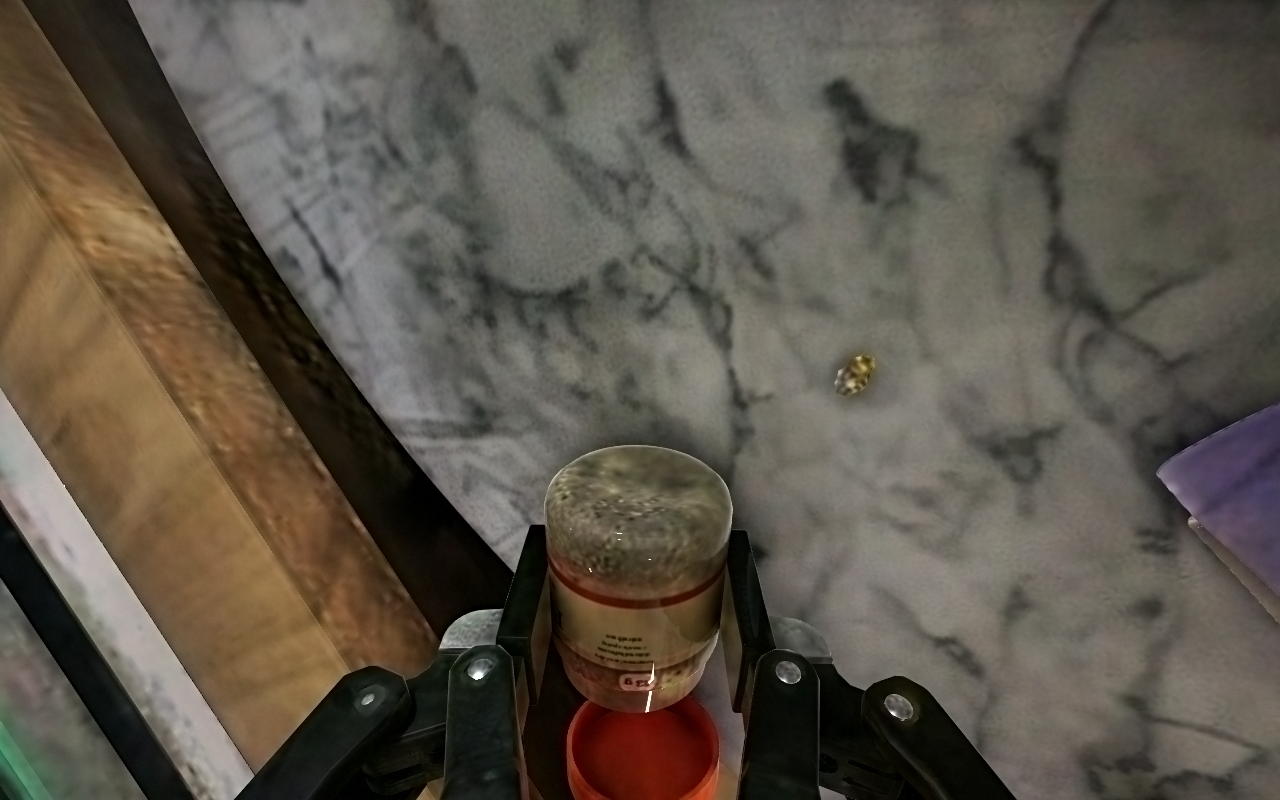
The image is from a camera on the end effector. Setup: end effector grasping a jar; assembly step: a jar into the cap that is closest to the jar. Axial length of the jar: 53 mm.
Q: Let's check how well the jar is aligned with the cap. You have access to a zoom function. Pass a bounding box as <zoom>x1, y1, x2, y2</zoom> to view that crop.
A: <zoom>350, 340, 810, 800</zoom>
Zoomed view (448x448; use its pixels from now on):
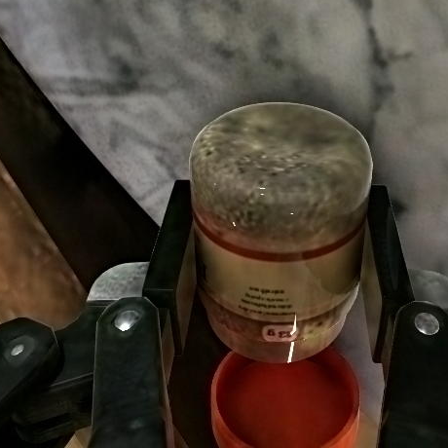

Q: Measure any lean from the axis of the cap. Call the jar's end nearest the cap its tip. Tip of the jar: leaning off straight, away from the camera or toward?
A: Away

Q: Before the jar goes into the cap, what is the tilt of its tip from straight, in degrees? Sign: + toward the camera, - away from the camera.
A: -7°

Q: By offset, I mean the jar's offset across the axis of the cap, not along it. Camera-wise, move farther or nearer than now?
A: Nearer

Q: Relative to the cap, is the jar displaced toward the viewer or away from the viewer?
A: Away from the viewer

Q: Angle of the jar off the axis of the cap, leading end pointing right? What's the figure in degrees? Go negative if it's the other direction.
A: -1
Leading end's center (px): x=276, y=299
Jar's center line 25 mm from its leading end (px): x=279, y=228
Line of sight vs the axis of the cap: 43°
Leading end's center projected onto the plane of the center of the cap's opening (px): x=276, y=377
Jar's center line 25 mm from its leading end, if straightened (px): x=277, y=221
